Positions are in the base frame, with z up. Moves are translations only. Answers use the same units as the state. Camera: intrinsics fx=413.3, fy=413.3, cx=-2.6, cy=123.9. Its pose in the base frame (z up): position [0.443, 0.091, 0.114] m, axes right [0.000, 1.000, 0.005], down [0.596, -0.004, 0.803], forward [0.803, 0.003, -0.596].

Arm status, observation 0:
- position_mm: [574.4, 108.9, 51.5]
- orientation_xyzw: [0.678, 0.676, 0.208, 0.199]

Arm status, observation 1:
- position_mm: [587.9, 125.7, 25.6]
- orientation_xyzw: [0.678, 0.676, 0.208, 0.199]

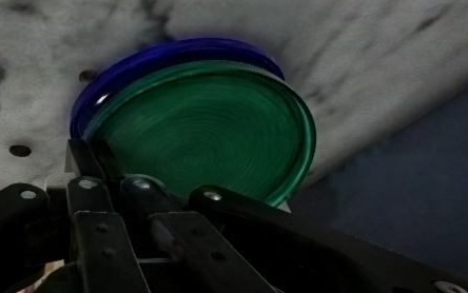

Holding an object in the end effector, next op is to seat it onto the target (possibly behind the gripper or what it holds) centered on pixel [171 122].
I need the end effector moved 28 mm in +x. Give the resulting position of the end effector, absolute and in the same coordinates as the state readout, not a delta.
[615.9, 125.7, 25.6]

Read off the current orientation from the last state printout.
[0.678, 0.676, 0.208, 0.199]

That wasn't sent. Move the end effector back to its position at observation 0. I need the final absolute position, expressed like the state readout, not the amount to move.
[574.4, 108.9, 51.5]

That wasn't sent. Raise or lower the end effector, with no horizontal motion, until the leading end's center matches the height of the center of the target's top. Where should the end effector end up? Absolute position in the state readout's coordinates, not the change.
[587.9, 125.7, 6.5]
